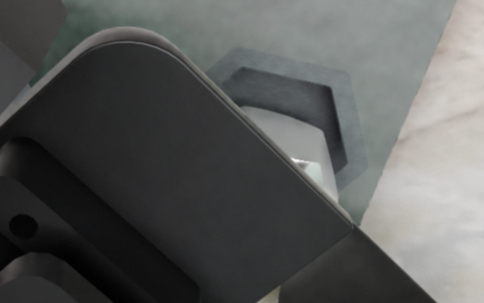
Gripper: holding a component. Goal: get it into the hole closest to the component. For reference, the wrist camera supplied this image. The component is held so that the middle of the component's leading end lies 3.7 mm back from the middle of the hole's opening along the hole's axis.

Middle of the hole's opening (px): (262, 145)
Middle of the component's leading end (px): (262, 169)
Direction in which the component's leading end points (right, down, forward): [0.13, -0.48, 0.87]
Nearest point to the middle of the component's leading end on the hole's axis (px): (263, 157)
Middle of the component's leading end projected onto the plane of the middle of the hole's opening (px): (261, 156)
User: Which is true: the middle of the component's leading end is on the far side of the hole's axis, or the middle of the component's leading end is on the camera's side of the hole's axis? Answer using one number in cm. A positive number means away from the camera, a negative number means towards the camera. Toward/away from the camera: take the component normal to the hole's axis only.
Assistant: +0.24
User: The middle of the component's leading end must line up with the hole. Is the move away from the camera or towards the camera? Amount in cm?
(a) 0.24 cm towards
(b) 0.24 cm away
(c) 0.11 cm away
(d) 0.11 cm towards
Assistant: a
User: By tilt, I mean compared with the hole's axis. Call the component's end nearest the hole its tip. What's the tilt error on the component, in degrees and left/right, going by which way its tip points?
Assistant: 10° right
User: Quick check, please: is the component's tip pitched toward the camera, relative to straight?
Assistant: No
